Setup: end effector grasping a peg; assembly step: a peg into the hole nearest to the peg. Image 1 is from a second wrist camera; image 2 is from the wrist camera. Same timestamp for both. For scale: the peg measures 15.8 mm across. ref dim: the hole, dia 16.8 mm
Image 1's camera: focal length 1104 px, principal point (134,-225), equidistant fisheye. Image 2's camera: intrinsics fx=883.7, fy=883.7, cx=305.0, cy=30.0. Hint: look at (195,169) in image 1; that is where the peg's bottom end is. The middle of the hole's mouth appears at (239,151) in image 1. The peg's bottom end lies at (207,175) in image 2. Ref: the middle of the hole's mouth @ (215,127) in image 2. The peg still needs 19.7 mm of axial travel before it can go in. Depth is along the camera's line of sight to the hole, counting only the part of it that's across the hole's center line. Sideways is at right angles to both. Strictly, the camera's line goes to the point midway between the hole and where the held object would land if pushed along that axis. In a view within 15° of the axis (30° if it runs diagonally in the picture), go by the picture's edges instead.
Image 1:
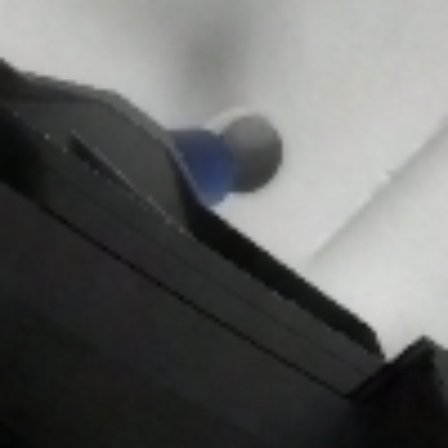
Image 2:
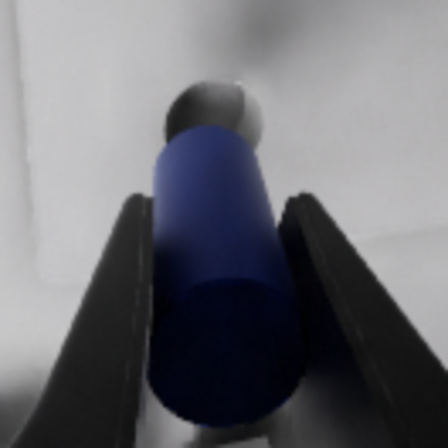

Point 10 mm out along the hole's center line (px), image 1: (227,149)
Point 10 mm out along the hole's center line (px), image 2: (228,146)
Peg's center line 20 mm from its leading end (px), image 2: (213,231)
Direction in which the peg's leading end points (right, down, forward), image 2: [-0.15, -0.19, 0.97]
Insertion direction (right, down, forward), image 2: [-0.31, -0.21, 0.93]
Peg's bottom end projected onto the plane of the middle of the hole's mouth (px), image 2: (183,133)
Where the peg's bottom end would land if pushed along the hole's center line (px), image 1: (222,171)

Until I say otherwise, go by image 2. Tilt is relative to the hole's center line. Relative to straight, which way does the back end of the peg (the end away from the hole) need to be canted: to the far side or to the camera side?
Far side

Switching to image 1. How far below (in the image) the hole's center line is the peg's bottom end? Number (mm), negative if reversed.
4.0

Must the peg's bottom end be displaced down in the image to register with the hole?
No
